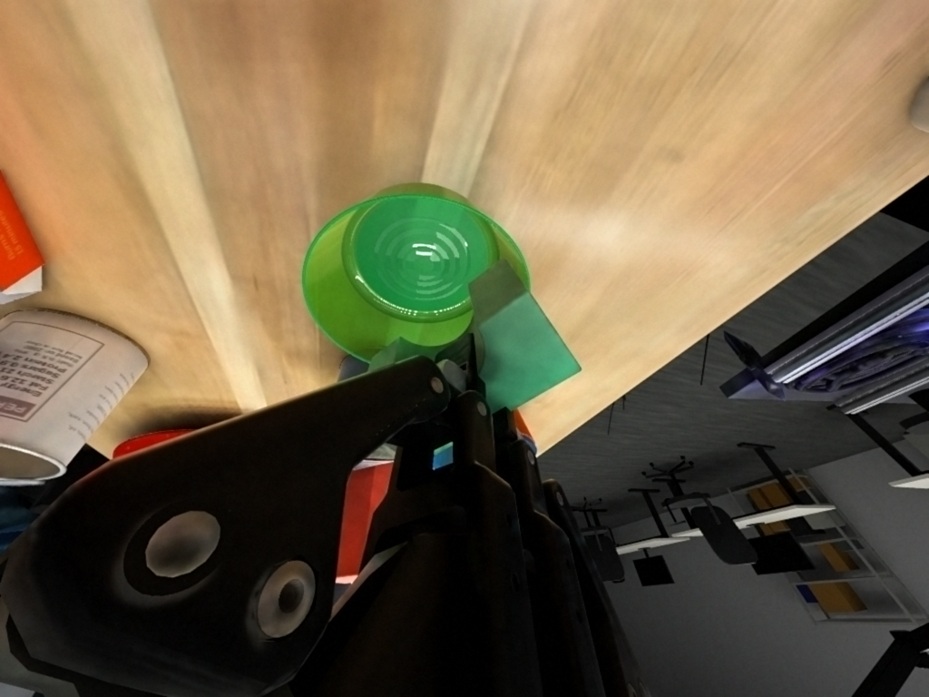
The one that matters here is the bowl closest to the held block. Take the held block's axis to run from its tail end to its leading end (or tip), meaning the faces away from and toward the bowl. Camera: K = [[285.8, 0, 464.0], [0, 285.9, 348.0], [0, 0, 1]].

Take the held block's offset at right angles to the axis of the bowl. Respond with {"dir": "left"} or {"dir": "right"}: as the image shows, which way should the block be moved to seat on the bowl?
{"dir": "left"}
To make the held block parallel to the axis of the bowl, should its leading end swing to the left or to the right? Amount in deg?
1.1 degrees left
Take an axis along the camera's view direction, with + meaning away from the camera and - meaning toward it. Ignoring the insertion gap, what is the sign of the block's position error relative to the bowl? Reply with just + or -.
-
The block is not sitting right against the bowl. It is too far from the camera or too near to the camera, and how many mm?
Too near to the camera, by 9.5 mm.
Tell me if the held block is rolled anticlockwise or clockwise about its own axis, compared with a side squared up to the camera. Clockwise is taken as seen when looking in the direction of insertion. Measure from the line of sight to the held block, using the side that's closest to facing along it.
anticlockwise
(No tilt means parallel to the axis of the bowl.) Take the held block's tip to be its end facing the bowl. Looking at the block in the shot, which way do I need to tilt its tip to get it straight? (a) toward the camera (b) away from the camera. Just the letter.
a
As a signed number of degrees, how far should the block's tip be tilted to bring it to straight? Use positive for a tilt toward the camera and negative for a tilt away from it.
+16.5°
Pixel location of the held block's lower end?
(459,339)
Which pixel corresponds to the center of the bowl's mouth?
(422,309)
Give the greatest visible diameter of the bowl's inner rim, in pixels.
223
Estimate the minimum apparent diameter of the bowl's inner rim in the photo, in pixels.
172
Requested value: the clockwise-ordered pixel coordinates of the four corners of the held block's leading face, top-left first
(371,357), (504,255), (549,321), (425,402)
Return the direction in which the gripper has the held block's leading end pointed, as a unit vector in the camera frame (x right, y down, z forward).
[-0.07, -0.54, 0.84]
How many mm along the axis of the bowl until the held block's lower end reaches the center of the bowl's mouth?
31.9 mm
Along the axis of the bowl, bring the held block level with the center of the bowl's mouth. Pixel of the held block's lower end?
(455,295)
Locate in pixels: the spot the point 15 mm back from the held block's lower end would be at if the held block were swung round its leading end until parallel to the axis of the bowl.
(461,365)
